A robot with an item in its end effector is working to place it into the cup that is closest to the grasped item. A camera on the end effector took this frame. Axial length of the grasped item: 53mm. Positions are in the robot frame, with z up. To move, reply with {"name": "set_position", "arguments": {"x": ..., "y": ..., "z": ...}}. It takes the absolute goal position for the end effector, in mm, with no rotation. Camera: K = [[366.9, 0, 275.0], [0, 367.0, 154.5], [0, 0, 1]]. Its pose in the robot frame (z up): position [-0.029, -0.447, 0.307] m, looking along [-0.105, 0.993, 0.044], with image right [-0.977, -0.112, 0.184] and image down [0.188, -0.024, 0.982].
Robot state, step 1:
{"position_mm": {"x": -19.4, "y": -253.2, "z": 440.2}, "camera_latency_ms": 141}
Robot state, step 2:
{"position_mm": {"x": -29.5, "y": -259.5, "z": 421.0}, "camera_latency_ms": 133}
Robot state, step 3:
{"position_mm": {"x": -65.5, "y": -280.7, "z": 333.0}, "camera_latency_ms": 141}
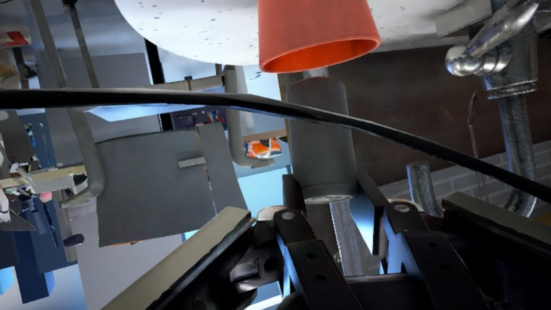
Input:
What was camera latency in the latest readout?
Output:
141 ms

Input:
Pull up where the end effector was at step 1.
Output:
{"x": -19.4, "y": -253.2, "z": 440.2}
